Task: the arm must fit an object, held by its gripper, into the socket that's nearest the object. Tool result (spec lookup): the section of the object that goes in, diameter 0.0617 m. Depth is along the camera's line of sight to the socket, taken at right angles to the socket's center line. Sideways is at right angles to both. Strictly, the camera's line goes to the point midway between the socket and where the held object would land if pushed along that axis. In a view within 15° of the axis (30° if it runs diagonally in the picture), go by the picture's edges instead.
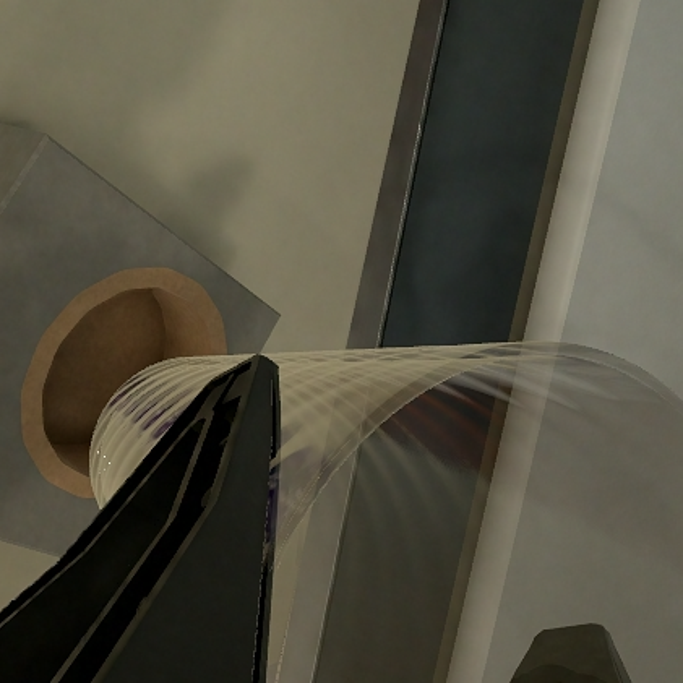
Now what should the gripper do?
Tilt the object's back end 25.1 degrees farther from the camera, pivoting on its leading end. Shift the object 9.3 mm up in the image and 9.4 mm closer to the camera. Then guide it straight in.
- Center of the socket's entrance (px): (134,384)
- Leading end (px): (185,453)
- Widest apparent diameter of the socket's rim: 205 px
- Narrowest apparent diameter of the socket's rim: 153 px
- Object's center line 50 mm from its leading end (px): (247,492)
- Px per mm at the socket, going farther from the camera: 2.4
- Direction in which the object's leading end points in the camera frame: [-0.39, 0.03, 0.92]
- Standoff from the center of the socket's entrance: 25.8 mm
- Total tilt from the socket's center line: 25.2 degrees
